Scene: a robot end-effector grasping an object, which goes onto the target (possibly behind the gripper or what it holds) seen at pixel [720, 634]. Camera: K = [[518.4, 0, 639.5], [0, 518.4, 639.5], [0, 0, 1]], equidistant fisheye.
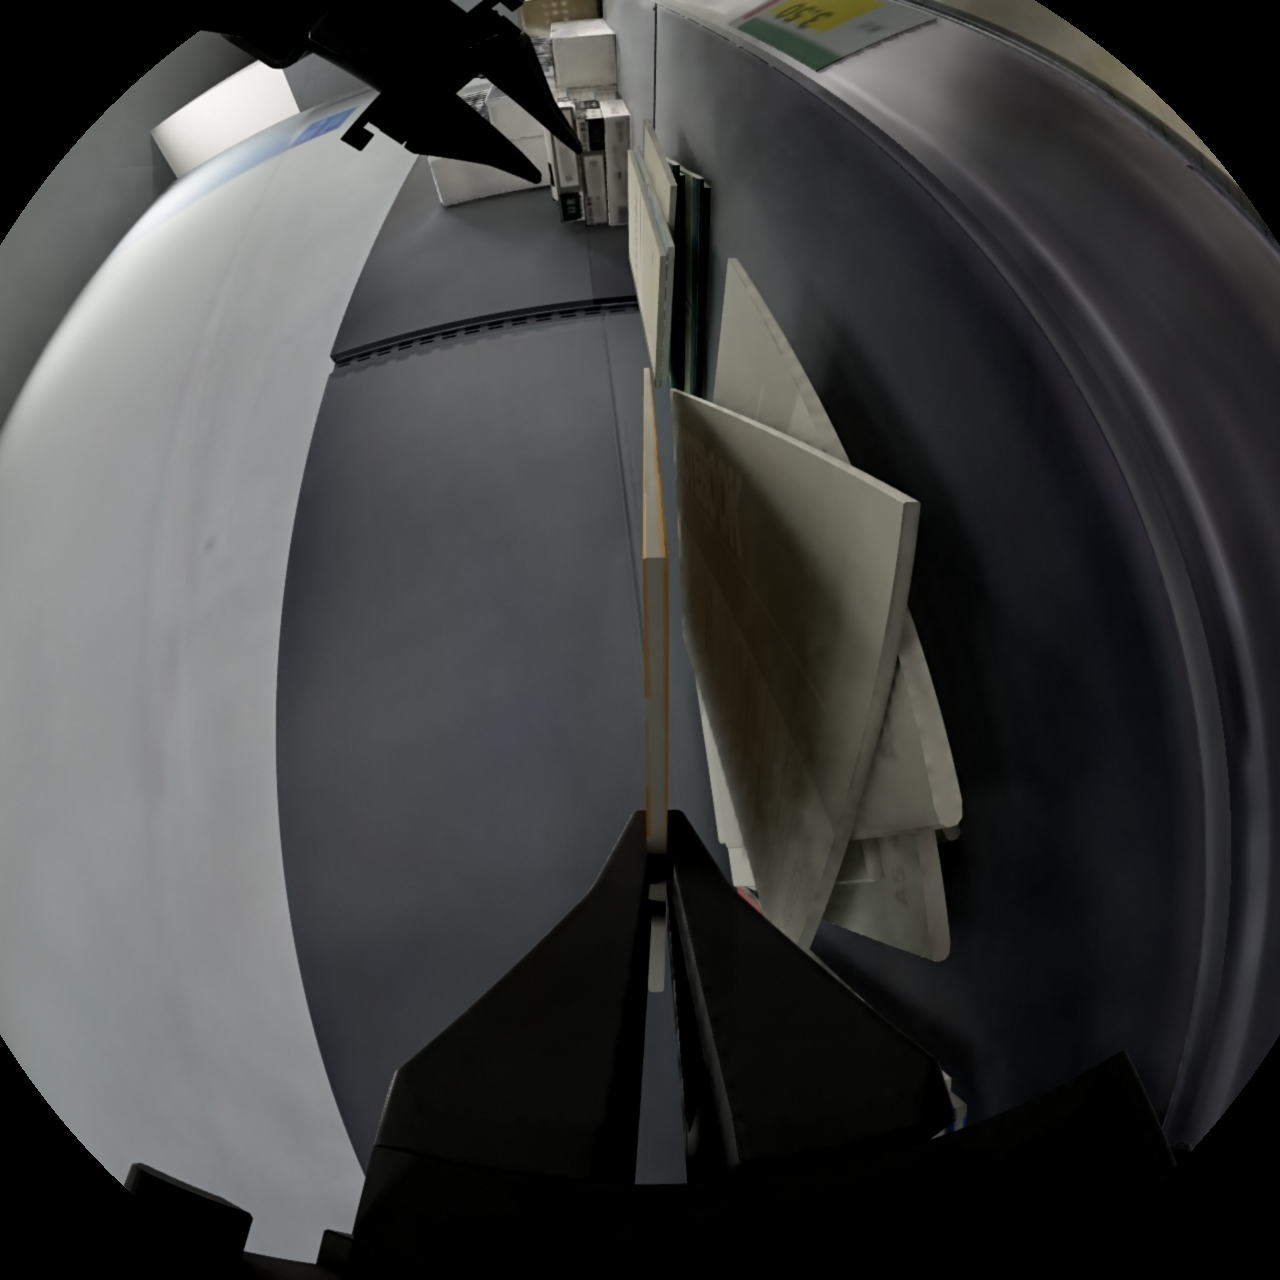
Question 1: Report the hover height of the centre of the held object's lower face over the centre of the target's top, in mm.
21.1 mm

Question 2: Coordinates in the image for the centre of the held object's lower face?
(657, 612)

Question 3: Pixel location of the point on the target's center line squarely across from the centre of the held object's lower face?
(659, 641)

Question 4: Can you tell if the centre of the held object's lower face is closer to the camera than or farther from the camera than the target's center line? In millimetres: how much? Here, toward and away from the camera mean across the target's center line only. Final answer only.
closer, 6.3 mm

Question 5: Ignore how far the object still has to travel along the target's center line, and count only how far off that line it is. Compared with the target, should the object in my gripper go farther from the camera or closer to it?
It should go farther from the camera.

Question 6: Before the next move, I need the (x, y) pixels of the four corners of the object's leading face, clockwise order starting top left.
(649, 367), (668, 557), (664, 991), (655, 622)

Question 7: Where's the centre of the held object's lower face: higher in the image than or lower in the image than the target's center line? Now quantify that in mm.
higher, 9.8 mm

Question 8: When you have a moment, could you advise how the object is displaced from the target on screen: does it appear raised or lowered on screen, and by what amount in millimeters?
Raised, 9.8 mm

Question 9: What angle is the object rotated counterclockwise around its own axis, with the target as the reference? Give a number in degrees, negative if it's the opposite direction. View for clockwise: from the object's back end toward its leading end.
-4.1

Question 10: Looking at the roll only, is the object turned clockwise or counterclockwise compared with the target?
clockwise

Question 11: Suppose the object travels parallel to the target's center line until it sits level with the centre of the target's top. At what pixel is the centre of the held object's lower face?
(720, 605)

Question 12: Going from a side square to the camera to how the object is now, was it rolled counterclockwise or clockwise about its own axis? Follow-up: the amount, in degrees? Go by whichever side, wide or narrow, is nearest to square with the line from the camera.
clockwise, 32.3°

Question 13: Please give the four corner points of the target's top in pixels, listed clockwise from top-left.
(669, 418), (883, 612), (780, 986), (683, 640)

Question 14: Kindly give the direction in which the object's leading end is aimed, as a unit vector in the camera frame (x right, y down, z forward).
[1.00, -0.02, -0.02]

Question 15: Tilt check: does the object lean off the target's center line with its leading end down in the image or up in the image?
down

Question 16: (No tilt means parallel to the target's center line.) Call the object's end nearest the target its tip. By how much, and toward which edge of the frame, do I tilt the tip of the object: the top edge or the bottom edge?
5.4° toward the top edge

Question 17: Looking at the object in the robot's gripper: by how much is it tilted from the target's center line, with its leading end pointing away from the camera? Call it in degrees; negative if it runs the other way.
-3.2

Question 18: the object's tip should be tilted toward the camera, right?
no

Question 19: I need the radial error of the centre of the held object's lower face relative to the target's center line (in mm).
11.6 mm
